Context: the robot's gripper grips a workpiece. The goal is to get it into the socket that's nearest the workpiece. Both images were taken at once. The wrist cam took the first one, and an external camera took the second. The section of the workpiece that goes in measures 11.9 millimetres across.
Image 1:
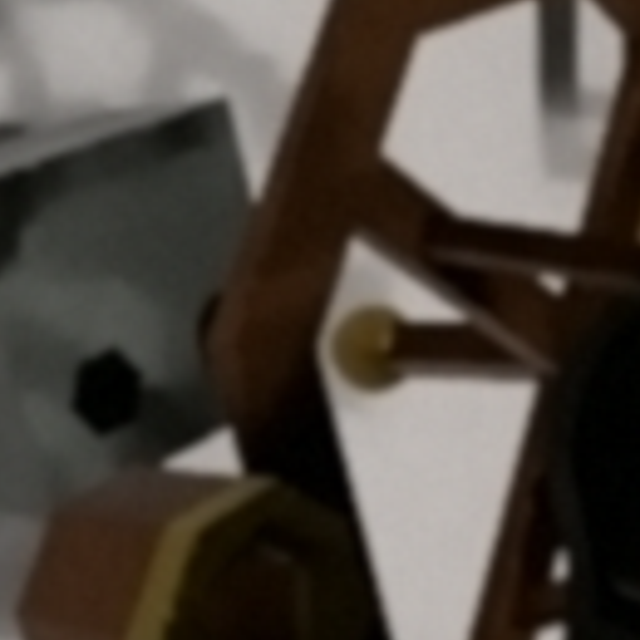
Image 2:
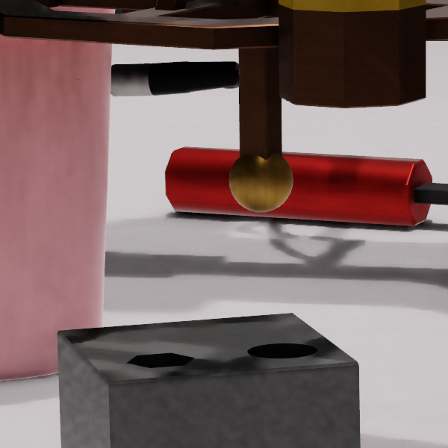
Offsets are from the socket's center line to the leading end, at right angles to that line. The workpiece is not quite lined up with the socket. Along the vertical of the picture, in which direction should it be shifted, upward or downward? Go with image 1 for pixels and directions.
Upward
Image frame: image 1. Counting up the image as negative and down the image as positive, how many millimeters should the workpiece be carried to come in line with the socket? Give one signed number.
-1.6 mm
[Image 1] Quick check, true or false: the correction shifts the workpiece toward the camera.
False
